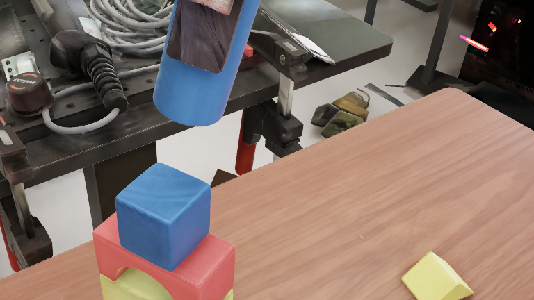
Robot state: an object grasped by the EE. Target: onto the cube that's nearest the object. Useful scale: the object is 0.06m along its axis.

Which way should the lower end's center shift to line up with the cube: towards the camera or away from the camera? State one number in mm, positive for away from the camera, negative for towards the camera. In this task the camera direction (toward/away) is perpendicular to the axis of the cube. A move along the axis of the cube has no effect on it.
-17.7

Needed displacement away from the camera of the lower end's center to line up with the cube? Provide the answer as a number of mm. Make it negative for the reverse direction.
-17.7

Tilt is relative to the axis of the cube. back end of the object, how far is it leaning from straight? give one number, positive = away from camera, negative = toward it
-3°

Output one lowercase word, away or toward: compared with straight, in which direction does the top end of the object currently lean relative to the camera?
toward

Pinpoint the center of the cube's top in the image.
(163, 189)

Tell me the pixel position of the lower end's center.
(188, 104)

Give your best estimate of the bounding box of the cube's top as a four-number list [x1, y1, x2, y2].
[112, 159, 212, 224]

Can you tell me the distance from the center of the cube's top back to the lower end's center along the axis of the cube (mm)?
30.8

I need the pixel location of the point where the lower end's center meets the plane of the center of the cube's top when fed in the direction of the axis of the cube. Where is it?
(189, 162)

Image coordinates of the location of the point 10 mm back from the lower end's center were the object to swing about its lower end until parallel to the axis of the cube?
(188, 84)

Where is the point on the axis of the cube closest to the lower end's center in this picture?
(160, 130)
